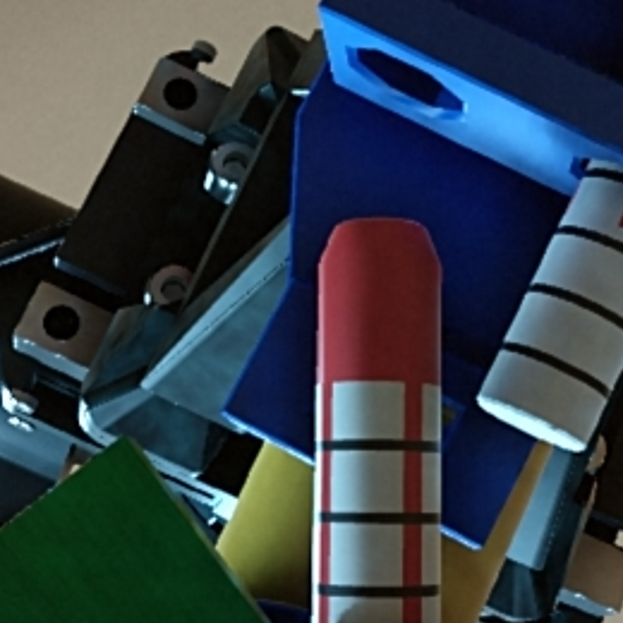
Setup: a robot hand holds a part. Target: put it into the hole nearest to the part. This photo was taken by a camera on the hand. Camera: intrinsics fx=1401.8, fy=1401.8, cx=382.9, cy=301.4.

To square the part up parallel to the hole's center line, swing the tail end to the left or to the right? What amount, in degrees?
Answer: 26° left
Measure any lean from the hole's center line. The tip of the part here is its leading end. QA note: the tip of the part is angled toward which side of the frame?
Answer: Left
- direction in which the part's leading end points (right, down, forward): [0.01, -0.99, 0.15]
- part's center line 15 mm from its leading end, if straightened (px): x=288, y=406
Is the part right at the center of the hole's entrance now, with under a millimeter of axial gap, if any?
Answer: no
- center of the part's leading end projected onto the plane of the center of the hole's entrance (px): x=454, y=79
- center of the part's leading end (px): x=380, y=225
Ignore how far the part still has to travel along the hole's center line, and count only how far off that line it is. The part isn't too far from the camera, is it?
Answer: No, it isn't.
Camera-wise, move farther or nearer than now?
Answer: Farther
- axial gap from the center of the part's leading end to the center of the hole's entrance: 1.25 cm
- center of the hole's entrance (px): x=407, y=83
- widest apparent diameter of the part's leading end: 105 px
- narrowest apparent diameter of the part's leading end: 21 px
